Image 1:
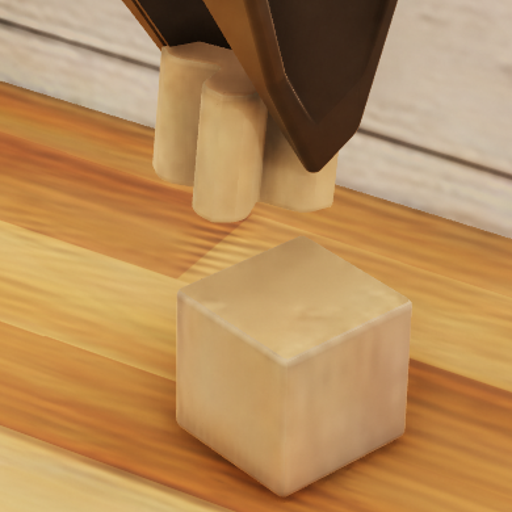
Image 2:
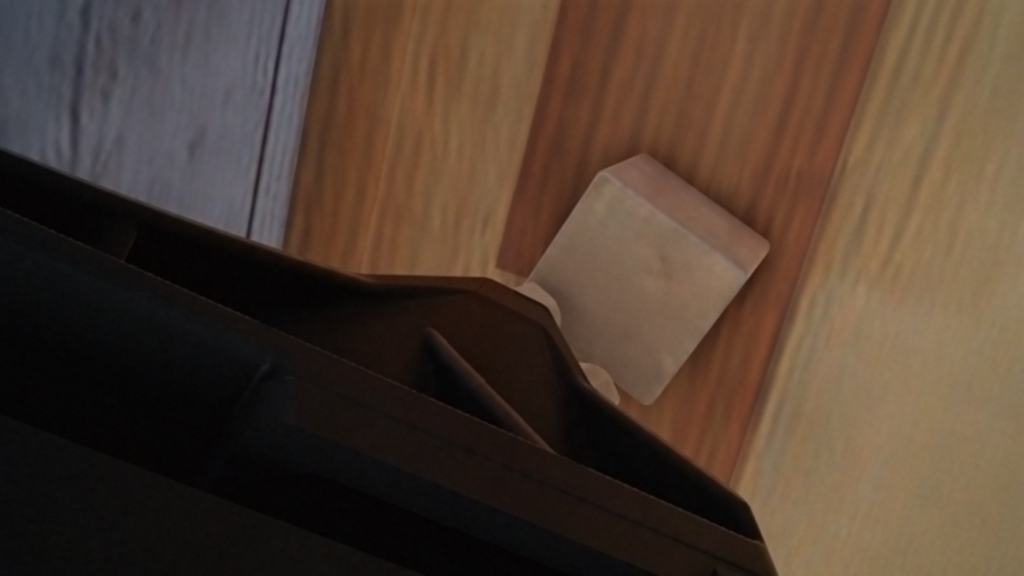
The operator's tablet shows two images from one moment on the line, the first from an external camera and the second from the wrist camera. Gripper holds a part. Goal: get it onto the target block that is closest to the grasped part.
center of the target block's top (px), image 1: [294, 292]
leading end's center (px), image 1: [240, 188]
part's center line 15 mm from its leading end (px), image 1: [247, 111]
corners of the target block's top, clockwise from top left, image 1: [173, 286], [302, 229], [416, 298], [286, 361]
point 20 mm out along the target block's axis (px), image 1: [298, 195]
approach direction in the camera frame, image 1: [-0.07, 0.84, 0.54]
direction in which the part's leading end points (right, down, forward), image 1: [-0.13, 0.88, 0.46]
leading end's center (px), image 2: [530, 380]
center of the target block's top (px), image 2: [623, 291]
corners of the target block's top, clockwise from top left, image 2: [599, 167], [749, 276], [647, 411], [508, 305]
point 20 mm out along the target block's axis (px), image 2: [590, 319]
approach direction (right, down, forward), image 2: [0.35, -0.21, 0.91]
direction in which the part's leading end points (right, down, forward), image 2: [0.45, -0.16, 0.88]
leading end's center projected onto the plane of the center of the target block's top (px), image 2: [553, 361]
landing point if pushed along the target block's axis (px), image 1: [239, 244]
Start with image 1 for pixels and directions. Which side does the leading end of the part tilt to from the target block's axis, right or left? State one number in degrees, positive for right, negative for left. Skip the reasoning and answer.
-4
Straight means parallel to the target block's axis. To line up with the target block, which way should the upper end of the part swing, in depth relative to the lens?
Toward the lens
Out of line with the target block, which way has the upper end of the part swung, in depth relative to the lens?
Away from the lens
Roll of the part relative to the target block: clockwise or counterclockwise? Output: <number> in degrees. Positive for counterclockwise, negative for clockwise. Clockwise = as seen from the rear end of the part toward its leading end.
-14
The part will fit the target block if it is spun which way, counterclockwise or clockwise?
counterclockwise
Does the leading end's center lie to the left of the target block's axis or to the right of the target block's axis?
left
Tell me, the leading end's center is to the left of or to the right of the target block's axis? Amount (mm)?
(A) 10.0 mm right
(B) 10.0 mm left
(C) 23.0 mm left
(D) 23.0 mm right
B
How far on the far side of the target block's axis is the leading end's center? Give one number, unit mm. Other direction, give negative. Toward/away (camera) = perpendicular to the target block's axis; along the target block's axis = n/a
15.7
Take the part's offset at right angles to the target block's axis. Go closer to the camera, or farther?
Closer.
